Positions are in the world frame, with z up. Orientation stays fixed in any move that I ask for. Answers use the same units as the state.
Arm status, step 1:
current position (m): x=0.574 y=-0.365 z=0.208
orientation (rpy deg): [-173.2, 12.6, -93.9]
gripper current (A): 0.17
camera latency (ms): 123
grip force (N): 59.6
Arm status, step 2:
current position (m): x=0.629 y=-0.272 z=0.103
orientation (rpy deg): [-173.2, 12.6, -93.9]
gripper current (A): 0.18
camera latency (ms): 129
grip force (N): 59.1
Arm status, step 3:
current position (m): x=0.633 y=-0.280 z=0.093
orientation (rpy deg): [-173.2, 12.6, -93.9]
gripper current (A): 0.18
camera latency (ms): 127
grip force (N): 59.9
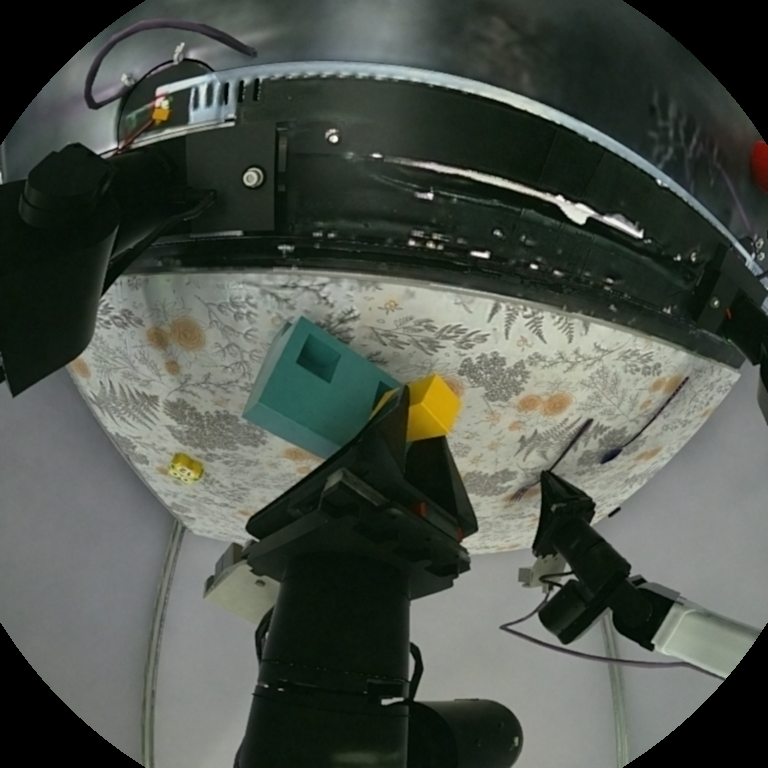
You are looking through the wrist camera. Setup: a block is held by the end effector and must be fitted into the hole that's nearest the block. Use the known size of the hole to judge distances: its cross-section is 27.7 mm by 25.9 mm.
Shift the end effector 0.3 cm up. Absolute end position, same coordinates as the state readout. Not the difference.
x=0.633 y=-0.280 z=0.096

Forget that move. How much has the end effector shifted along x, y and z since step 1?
x=0.059 y=0.085 z=-0.115
